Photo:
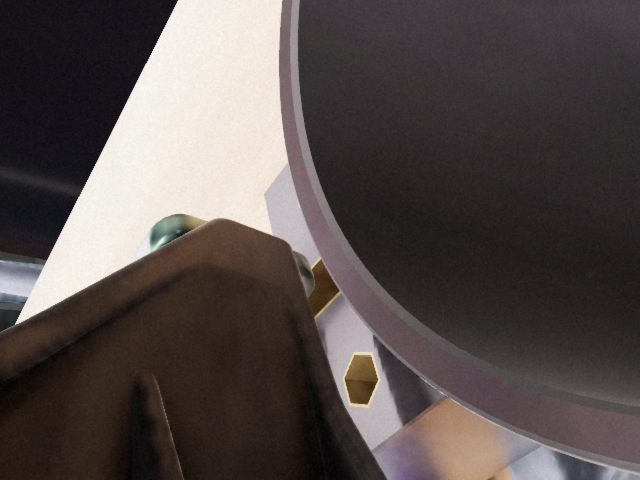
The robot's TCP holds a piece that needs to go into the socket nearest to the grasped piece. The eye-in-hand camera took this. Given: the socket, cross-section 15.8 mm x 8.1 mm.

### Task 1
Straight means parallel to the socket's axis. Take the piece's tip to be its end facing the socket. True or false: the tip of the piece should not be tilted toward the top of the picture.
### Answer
False
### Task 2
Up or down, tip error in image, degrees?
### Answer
Down 5.6°
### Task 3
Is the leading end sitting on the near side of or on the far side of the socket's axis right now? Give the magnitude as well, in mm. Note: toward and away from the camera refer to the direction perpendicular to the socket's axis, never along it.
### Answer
Near side, 2.9 mm
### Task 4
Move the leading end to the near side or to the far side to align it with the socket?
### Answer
Far side
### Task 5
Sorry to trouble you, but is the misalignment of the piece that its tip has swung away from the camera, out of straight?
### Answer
Yes
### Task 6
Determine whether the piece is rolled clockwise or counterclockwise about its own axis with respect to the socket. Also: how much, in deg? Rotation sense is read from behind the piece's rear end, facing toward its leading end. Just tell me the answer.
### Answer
Counterclockwise, 8.6°
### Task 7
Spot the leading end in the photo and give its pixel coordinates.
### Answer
(299, 295)
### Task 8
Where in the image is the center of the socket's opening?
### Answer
(332, 272)
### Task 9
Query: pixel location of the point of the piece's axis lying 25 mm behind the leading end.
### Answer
(148, 249)
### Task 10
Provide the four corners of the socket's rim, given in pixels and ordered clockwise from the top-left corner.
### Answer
(353, 222), (366, 263), (311, 320), (301, 280)
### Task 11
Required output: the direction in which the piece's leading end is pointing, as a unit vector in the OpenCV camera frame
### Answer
[0.78, 0.28, 0.55]
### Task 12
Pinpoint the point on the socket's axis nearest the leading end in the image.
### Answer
(295, 265)
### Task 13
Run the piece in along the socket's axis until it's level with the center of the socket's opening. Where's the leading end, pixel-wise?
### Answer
(337, 301)
